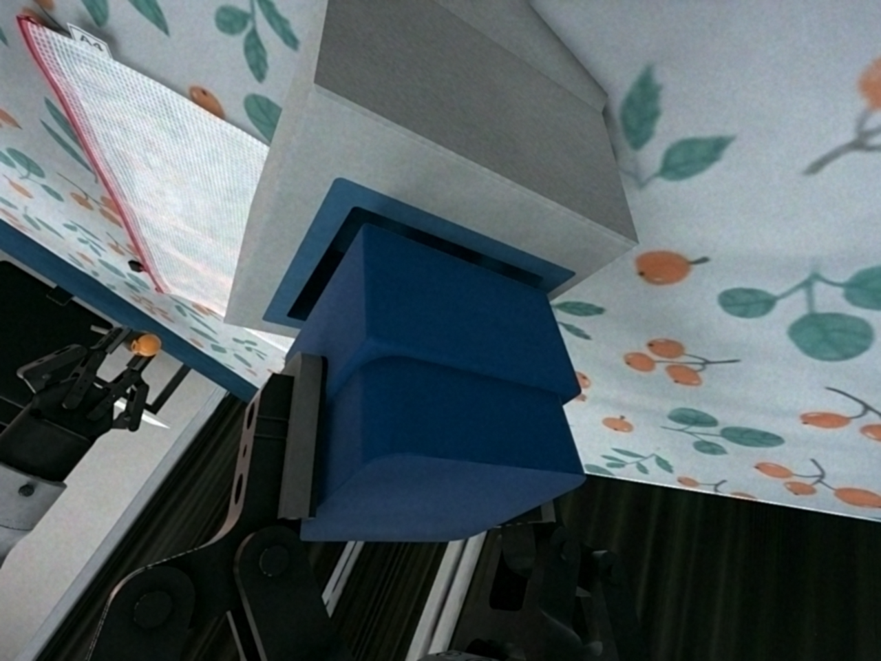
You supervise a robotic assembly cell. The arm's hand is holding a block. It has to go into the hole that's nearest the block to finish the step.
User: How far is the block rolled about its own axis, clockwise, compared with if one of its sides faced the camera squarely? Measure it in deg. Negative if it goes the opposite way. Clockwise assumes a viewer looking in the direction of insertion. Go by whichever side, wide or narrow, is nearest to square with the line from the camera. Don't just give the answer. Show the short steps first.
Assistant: Across its leading end, its midline runs from (318, 297) to (487, 345)
Square to the camera, that would run from (314, 335) to (506, 312)
So it's rolled about 34° clockwise
Answer: 34

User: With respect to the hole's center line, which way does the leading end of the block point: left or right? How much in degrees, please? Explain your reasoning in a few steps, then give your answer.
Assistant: Leading end at (412, 323)
50 mm back along its center line: (429, 474)
If it were straight, that would be at (410, 484)
The difference has a component of 18.3 px right
At about 3.76 px/mm, that's 18.3 / 3.76 = 4.9 mm
Its back end leans asin(4.9 / 50) = 6° that way, so its leading end points left
Answer: Left, 6°

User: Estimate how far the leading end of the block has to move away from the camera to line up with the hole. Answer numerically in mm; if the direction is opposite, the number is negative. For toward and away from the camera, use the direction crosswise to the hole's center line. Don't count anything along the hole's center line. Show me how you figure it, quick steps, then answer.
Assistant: Leading end at (412, 323), hole at (408, 298)
Gap along the axis ≈ 9.3 mm
Pushed straight in, it lands at (412, 299)
Its miss has a component of 0.9 px farther from the camera
Scale that way ≈ 1.58 px/mm
Offset = 0.9 / 1.58 = 0.6 mm
Answer: -0.6

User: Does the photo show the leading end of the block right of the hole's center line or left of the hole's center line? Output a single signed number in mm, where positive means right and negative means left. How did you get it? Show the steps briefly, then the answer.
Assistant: Leading end at (412, 323), hole at (408, 298)
Gap along the axis ≈ 9.3 mm
Pushed straight in, it lands at (412, 299)
Its miss has a component of 4.2 px right
Scale that way ≈ 2.99 px/mm
Offset = 4.2 / 2.99 = 1.4 mm
Answer: 1.4

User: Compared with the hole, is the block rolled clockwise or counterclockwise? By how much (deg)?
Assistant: Clockwise, 2°

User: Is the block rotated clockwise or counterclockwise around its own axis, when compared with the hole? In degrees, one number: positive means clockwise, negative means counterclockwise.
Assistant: 2

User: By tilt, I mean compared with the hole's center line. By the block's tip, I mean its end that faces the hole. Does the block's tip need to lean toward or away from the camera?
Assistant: It needs to lean toward the camera.

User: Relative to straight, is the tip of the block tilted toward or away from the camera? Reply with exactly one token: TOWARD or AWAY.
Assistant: AWAY
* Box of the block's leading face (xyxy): [284, 218, 547, 387]
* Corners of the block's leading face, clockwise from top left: (364, 218), (547, 290), (441, 387), (284, 354)
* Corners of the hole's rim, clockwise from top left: (353, 204), (546, 278), (439, 353), (285, 316)
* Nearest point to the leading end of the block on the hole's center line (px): (407, 322)
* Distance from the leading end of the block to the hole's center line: 1.5 mm
